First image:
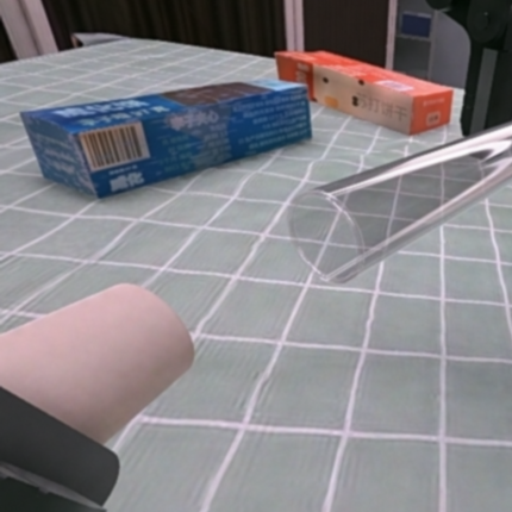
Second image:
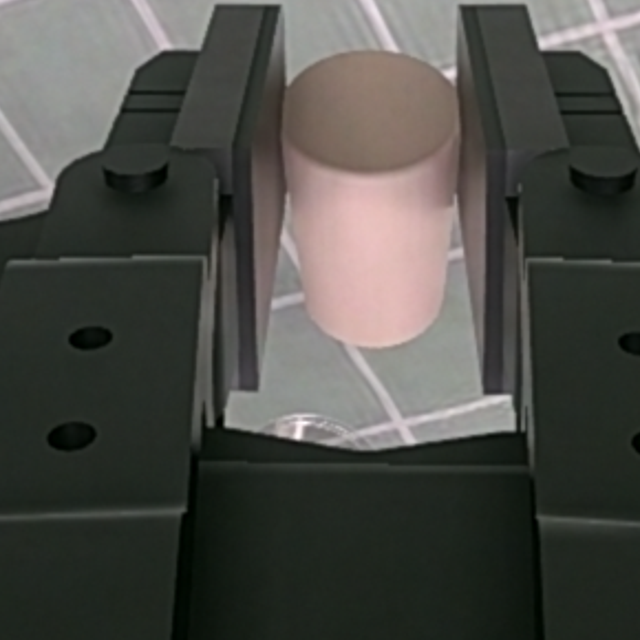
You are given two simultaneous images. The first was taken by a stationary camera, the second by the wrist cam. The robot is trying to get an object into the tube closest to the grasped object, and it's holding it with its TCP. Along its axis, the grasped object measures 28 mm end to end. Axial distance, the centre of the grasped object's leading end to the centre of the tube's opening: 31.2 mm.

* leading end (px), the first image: (154, 328)
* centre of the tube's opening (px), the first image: (321, 239)
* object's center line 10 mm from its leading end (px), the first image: (82, 373)
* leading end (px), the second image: (373, 293)
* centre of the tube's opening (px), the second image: (313, 482)
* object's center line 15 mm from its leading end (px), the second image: (371, 198)
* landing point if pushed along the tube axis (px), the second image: (326, 462)
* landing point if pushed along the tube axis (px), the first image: (316, 249)
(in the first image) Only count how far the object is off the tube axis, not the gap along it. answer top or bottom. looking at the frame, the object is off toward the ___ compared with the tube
bottom
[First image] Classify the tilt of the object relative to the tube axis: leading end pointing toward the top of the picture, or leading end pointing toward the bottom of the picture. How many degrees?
up, 6.9 degrees
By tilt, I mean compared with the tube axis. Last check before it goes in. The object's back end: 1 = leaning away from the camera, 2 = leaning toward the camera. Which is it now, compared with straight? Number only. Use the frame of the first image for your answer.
2
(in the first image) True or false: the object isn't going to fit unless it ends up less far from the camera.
True
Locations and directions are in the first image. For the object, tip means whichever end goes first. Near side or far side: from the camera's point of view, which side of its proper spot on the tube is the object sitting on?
Far side
